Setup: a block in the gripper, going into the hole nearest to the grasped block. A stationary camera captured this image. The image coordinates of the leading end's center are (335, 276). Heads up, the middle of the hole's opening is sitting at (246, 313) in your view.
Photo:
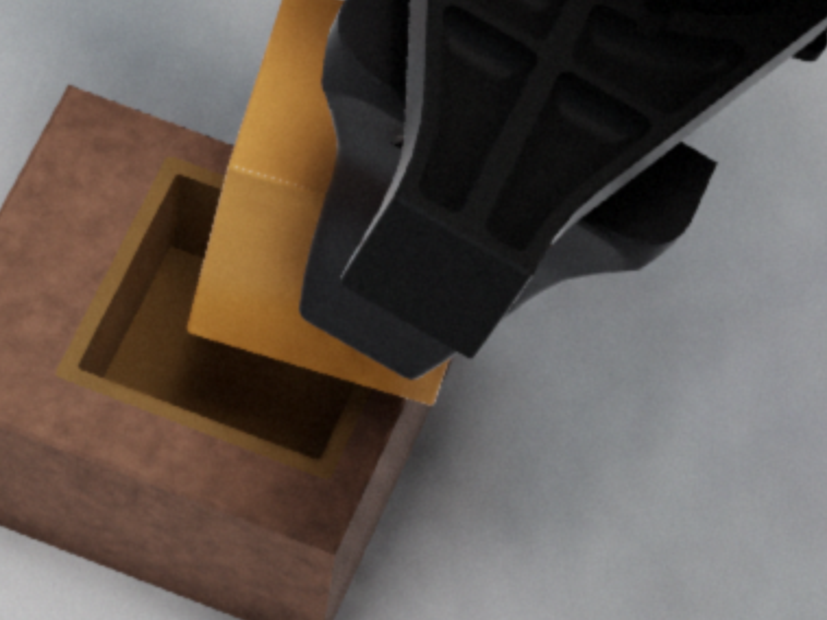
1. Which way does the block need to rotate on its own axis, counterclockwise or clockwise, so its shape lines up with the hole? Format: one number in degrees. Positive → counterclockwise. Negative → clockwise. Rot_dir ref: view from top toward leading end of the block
-8
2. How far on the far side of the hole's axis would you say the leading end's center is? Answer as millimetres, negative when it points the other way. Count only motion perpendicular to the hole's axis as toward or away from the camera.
6
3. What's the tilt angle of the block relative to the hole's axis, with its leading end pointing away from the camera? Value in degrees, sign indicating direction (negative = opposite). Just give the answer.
-6
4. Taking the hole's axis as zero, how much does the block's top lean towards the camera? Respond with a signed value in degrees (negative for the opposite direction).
-6
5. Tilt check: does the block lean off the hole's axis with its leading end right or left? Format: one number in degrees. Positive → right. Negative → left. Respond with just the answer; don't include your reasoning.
-6
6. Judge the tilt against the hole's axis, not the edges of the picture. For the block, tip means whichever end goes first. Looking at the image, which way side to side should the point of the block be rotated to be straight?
Right
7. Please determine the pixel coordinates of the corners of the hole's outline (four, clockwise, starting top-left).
(176, 172), (414, 260), (319, 461), (74, 367)
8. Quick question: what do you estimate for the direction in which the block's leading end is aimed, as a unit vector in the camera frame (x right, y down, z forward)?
[-0.18, 0.61, 0.77]
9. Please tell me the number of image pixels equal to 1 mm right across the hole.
6.4
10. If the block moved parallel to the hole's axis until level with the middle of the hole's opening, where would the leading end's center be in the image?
(333, 291)
